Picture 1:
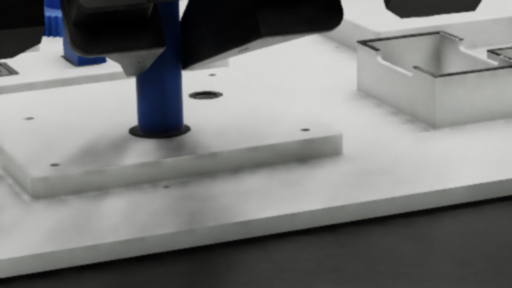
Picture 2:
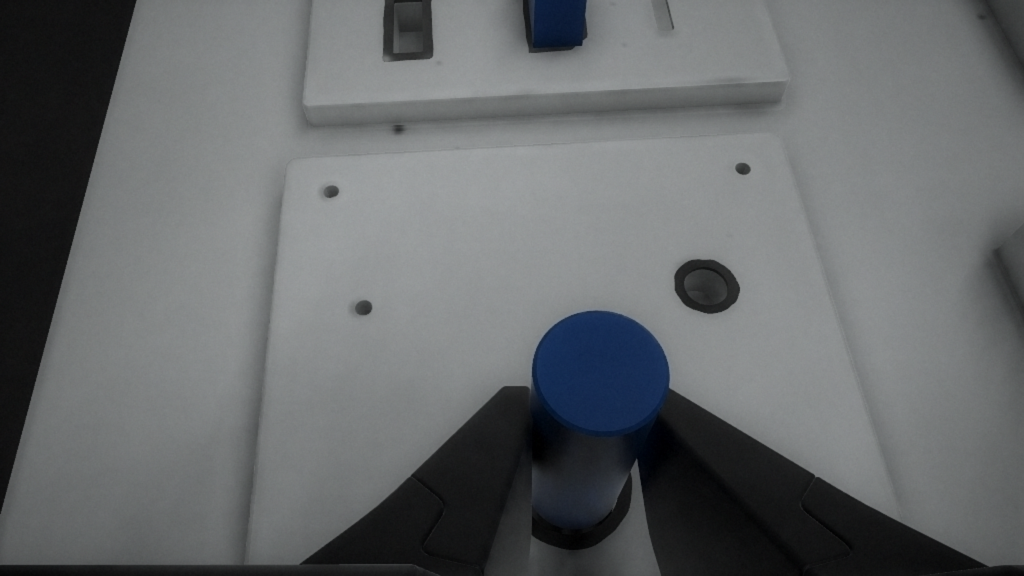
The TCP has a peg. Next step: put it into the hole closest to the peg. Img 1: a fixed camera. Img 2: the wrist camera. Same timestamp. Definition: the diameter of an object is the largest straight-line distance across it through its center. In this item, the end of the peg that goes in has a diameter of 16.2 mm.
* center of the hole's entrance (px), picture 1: (159, 130)
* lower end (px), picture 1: (160, 129)
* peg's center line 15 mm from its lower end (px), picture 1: (159, 88)
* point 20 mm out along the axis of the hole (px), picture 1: (157, 74)
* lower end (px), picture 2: (572, 482)
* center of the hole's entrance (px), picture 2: (569, 484)
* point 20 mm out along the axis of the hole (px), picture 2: (577, 448)
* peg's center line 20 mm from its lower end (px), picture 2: (580, 447)
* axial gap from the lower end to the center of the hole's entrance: 0.000 m
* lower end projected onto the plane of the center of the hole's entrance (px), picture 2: (572, 482)
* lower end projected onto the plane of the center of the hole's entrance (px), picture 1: (160, 129)

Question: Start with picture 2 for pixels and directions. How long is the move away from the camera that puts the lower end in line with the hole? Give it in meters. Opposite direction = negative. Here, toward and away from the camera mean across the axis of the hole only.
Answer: 0.000
